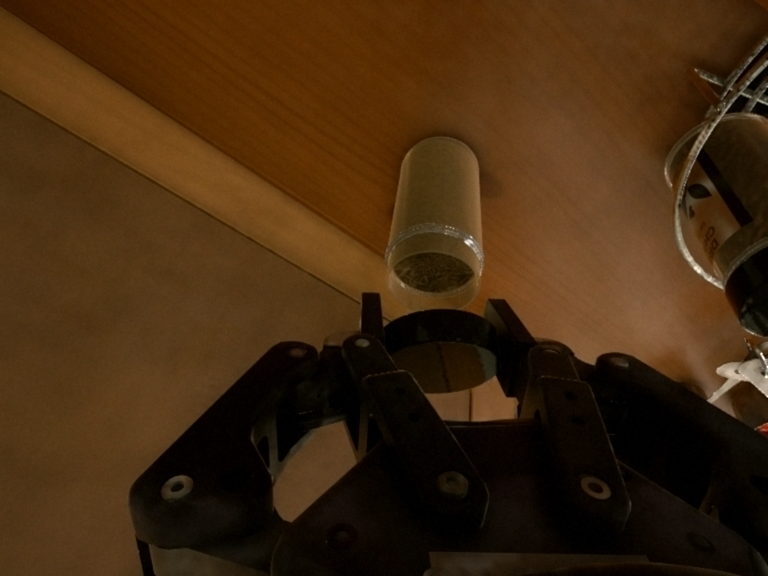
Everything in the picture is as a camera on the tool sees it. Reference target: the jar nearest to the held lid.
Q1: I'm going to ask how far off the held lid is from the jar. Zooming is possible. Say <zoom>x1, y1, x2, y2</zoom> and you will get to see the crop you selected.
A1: <zoom>340, 190, 540, 390</zoom>
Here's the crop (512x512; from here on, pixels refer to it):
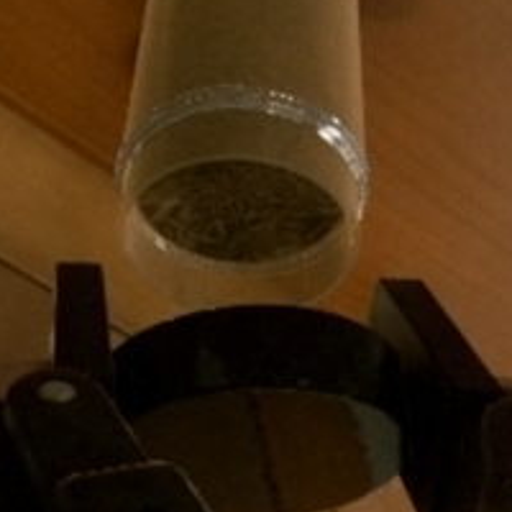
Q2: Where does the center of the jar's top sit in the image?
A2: (236, 243)
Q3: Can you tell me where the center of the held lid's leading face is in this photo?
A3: (247, 386)
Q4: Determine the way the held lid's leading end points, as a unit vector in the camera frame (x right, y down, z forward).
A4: [0.00, -0.81, 0.59]
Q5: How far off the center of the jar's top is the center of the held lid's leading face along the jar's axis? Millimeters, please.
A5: 29 mm
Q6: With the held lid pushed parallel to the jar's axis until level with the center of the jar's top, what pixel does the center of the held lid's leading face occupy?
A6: (253, 242)
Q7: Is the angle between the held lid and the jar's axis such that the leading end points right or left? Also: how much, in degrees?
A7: left, 7°
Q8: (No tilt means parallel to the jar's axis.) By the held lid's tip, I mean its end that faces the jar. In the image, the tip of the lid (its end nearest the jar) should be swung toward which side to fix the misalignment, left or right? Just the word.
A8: right
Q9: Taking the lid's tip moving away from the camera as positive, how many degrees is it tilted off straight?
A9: -7°
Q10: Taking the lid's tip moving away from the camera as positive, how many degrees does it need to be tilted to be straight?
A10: 7°
